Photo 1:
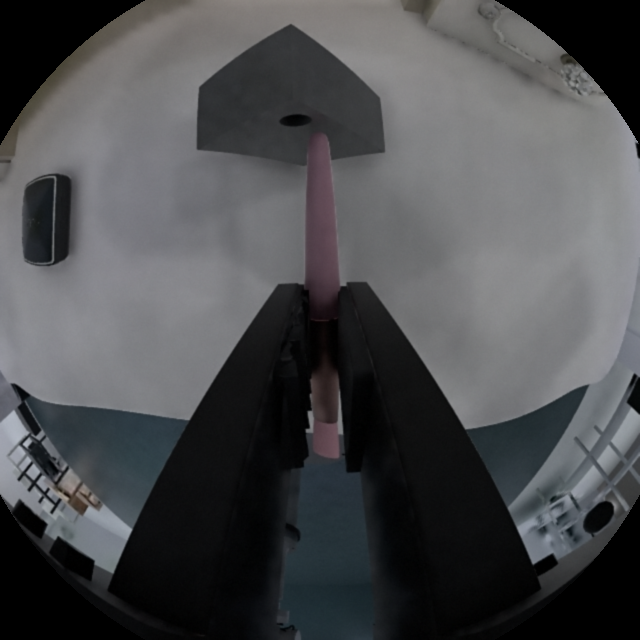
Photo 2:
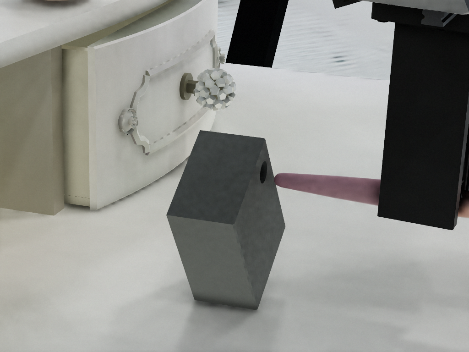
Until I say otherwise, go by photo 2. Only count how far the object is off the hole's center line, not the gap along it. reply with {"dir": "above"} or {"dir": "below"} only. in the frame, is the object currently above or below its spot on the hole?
{"dir": "below"}
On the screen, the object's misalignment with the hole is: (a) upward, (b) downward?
(b) downward
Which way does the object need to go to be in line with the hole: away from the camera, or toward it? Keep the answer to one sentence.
It needs to go toward the camera.
